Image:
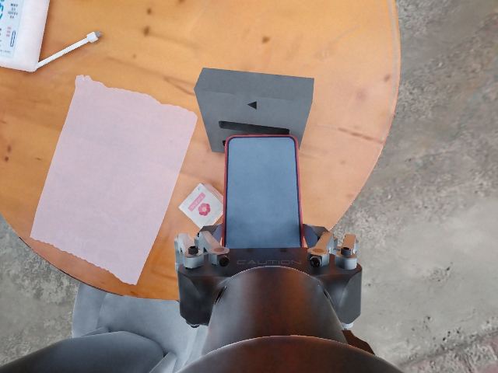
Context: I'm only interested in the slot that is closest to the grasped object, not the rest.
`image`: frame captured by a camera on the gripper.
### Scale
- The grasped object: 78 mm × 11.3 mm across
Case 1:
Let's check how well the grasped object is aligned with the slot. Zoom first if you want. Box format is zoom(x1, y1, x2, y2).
zoom(180, 80, 380, 280)
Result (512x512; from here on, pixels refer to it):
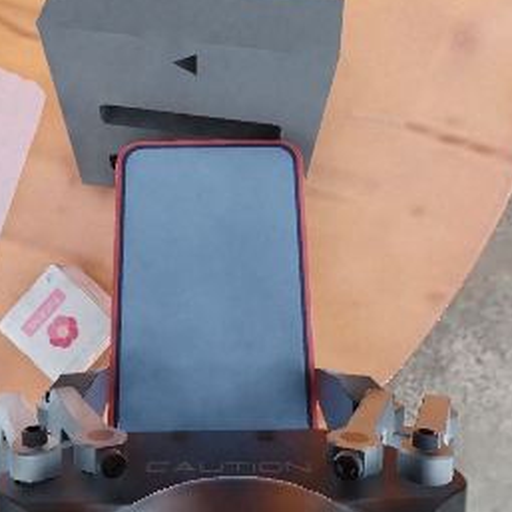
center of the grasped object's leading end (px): [208, 144]
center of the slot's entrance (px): [189, 124]
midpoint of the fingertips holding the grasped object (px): [211, 371]
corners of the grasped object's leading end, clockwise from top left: [129, 139], [288, 137], [285, 149], [132, 151]
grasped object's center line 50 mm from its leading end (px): [210, 256]
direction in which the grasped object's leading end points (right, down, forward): [0.00, -0.96, 0.27]
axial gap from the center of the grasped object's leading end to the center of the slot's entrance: 7.5 mm
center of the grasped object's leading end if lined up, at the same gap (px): [186, 138]
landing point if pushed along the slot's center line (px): [211, 131]
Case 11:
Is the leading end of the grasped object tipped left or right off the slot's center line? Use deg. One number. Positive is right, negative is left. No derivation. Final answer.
-11
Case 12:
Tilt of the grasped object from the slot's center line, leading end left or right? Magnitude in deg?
left, 11°
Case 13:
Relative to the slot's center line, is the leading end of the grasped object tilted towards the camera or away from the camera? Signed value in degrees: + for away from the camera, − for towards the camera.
-10
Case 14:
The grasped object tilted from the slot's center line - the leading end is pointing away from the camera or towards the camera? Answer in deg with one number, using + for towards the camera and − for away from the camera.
10
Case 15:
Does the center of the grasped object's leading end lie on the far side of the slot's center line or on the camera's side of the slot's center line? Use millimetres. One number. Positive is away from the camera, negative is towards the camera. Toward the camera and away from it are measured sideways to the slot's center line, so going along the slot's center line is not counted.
1.2
